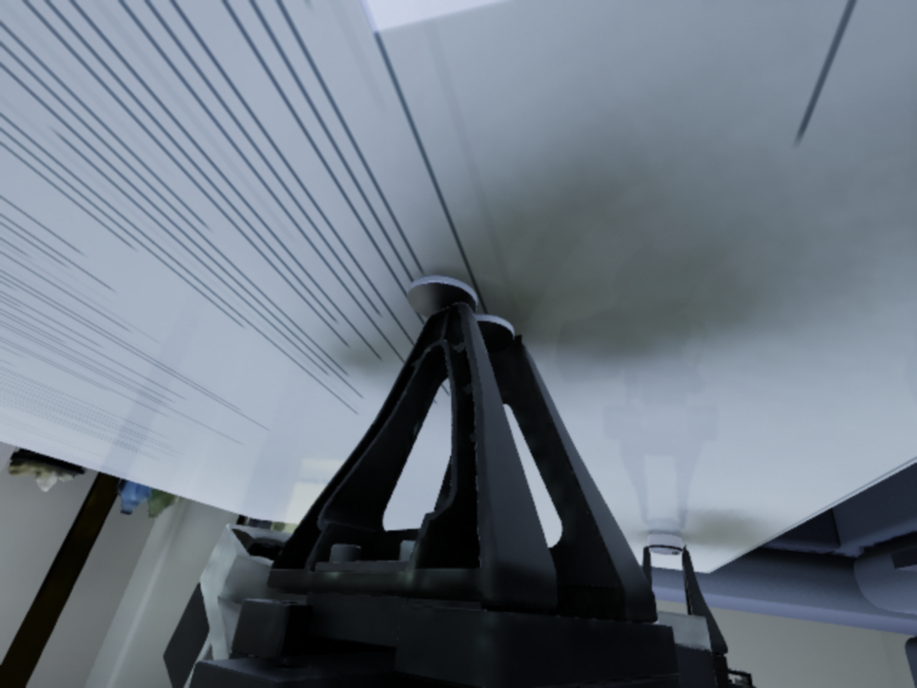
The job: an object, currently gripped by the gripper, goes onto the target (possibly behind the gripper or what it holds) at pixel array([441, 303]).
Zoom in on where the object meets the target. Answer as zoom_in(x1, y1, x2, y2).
zoom_in(390, 180, 630, 420)
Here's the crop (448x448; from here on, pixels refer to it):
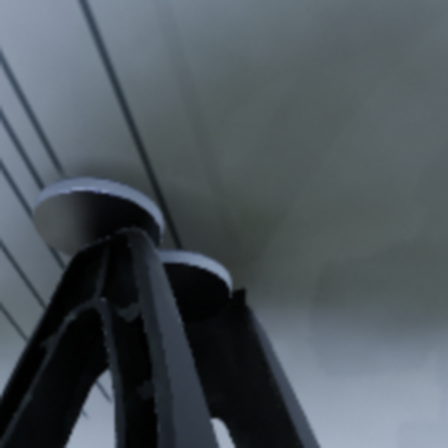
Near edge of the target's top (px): [100, 190]
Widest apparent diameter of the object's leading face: 124 px
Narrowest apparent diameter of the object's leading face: 65 px
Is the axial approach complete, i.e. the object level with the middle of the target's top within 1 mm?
Yes
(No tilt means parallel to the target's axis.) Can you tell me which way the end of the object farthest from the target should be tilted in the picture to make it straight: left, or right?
Left
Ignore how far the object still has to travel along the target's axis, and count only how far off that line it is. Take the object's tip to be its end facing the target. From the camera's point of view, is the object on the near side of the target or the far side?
The far side.
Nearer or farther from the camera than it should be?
farther
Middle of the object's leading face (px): [168, 278]
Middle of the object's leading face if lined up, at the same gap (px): [95, 234]
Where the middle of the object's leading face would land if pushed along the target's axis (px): [169, 274]
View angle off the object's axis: 58.6 degrees
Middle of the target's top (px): [96, 229]
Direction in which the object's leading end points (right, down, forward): [0.03, -0.87, 0.49]
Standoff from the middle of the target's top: 1 mm
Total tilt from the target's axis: 6.0 degrees
